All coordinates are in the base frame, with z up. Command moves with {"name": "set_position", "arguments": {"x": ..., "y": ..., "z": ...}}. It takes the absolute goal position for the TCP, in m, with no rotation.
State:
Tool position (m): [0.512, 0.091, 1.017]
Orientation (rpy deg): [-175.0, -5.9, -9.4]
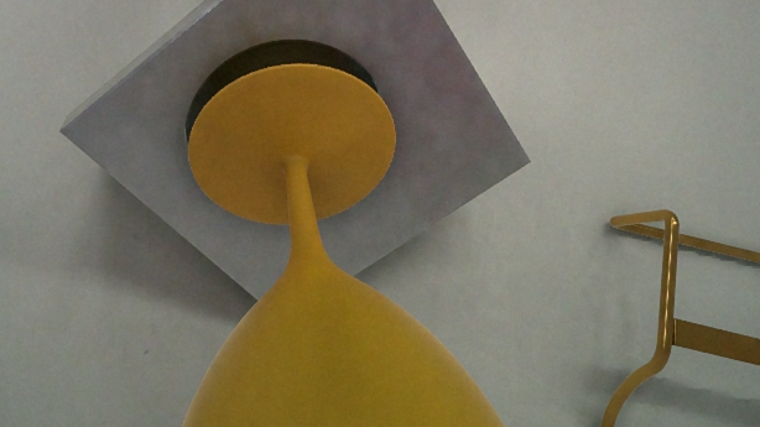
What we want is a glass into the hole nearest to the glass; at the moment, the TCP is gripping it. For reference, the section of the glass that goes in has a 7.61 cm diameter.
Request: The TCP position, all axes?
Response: [0.512, 0.091, 1.017]
